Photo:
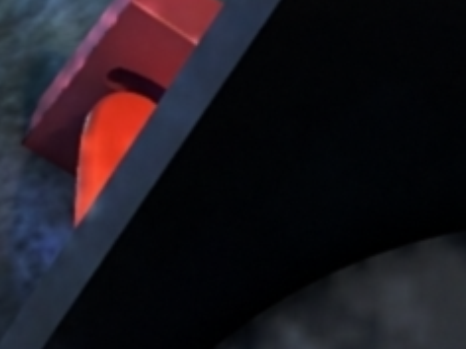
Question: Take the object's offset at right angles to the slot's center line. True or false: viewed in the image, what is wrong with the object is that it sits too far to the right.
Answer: False

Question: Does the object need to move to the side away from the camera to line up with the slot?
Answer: No

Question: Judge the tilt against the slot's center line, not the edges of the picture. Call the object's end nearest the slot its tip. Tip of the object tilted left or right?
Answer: Left
